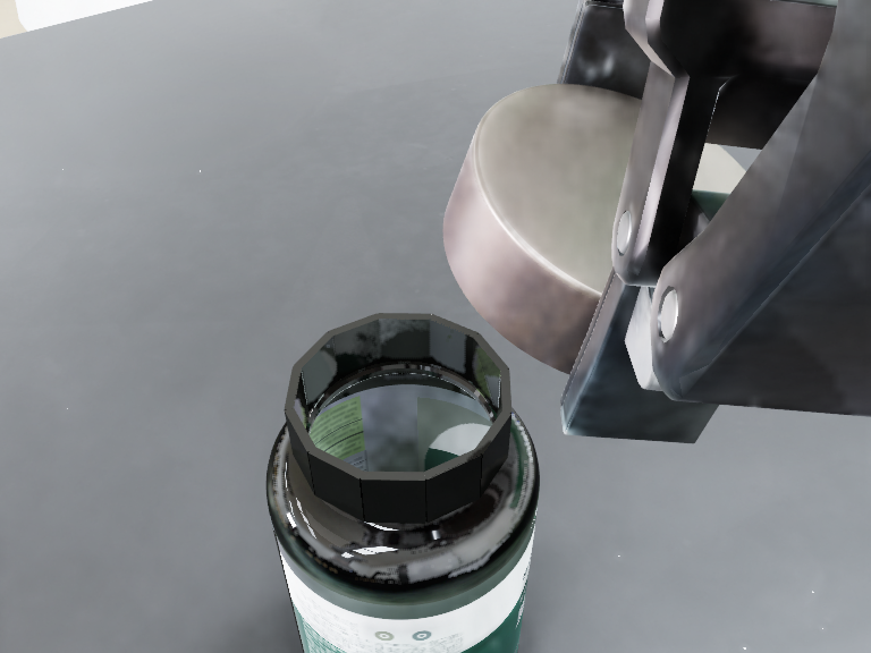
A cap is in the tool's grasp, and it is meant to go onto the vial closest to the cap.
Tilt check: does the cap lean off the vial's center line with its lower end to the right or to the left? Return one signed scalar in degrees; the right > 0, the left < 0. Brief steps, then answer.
Lower end at (587, 261)
10 mm back along its center line: (611, 222)
If it were straight, that would be at (594, 216)
The difference has a component of 16.8 px to the right
At about 5.93 px/mm, that's 16.8 / 5.93 = 2.8 mm
Its upper end leans asin(2.8 / 10) = 16° that way, so its lower end points to the left
Final answer: -16
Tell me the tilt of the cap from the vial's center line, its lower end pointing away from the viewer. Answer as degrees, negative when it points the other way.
6
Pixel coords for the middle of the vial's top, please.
(399, 388)
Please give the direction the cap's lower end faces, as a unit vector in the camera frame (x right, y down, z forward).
[-0.27, 0.61, 0.75]
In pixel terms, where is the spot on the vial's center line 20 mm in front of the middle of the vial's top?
(395, 318)
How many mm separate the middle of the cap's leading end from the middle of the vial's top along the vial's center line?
36.0 mm
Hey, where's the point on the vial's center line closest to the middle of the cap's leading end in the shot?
(392, 254)
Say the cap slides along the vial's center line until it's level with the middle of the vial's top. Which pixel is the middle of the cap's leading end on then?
(567, 395)
